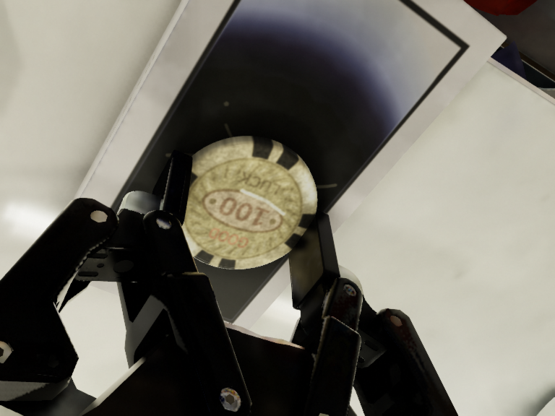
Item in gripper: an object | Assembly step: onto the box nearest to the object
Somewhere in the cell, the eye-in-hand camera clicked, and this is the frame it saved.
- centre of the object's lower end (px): (242, 202)
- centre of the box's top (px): (252, 163)
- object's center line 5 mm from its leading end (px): (242, 209)
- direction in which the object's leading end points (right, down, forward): [-0.10, -0.56, 0.82]
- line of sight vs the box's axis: 30°
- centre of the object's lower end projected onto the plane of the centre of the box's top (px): (241, 197)
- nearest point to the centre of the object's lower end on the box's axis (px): (252, 168)
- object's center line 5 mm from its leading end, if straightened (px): (242, 209)
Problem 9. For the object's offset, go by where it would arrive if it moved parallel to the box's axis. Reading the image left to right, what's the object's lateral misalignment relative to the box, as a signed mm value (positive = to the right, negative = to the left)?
-5 mm
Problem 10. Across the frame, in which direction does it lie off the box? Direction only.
left
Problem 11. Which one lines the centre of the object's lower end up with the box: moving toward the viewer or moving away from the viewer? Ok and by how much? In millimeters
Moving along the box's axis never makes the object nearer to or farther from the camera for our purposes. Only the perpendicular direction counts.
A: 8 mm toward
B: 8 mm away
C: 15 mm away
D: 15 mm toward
D
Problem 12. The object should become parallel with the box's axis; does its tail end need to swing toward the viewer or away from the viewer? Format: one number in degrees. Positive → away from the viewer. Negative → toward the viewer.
1
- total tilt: 1°
